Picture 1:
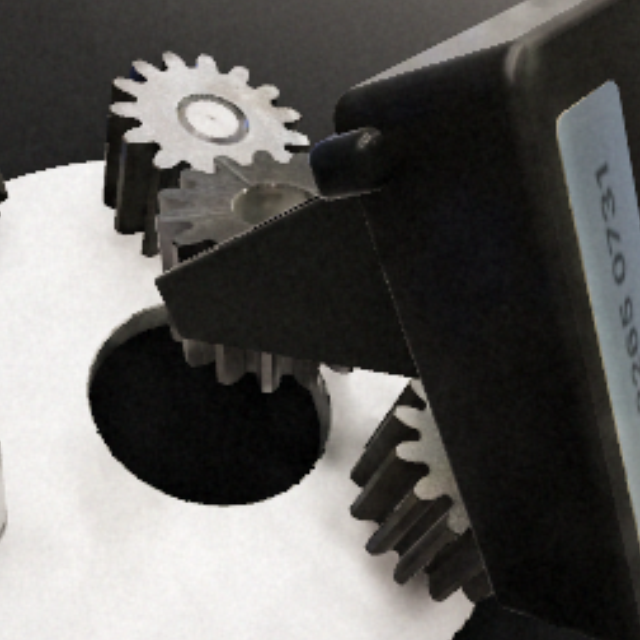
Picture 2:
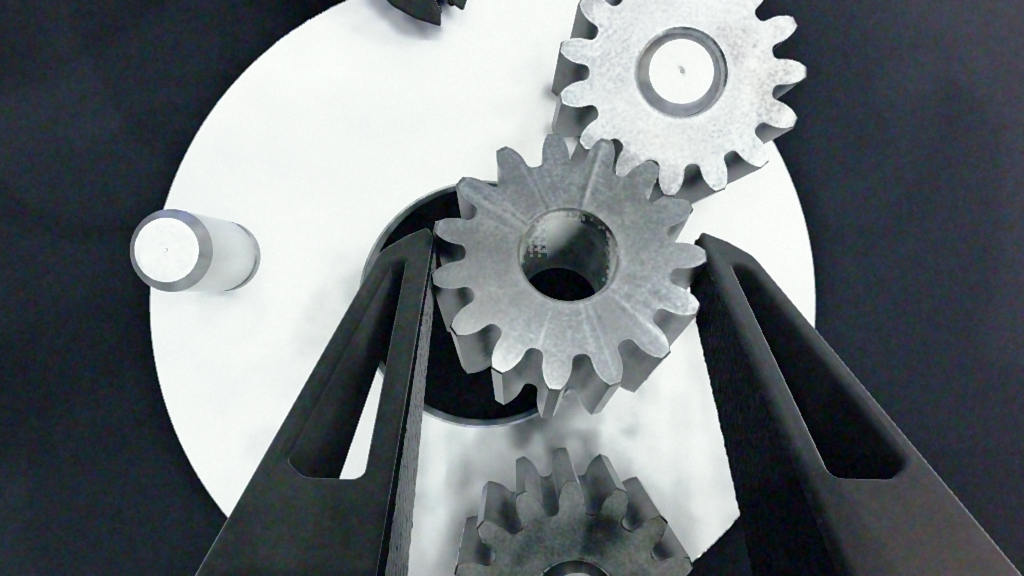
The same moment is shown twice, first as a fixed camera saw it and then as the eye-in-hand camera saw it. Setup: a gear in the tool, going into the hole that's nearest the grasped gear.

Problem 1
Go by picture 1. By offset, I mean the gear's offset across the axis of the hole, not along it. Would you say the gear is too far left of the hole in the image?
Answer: No

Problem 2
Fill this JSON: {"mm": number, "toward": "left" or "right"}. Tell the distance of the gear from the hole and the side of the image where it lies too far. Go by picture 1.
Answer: {"mm": 6.6, "toward": "right"}

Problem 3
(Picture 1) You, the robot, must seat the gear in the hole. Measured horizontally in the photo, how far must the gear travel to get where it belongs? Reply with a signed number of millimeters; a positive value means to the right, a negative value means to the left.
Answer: -6.6 mm

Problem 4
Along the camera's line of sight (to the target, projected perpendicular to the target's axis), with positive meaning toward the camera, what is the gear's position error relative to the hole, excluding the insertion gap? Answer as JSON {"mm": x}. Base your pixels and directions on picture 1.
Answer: {"mm": -13.3}

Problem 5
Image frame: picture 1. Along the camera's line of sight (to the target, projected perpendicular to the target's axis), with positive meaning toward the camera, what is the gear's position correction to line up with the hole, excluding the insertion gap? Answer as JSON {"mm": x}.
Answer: {"mm": 13.3}

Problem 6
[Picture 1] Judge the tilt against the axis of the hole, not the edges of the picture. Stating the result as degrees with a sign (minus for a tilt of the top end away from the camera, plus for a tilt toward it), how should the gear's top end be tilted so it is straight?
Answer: +9°

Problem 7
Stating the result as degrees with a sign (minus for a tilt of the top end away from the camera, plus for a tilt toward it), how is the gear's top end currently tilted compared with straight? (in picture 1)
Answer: -9°

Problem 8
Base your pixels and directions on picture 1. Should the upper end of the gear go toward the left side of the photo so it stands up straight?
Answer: No

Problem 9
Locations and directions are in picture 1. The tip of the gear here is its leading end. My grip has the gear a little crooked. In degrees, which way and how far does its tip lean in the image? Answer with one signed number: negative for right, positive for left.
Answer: -17°
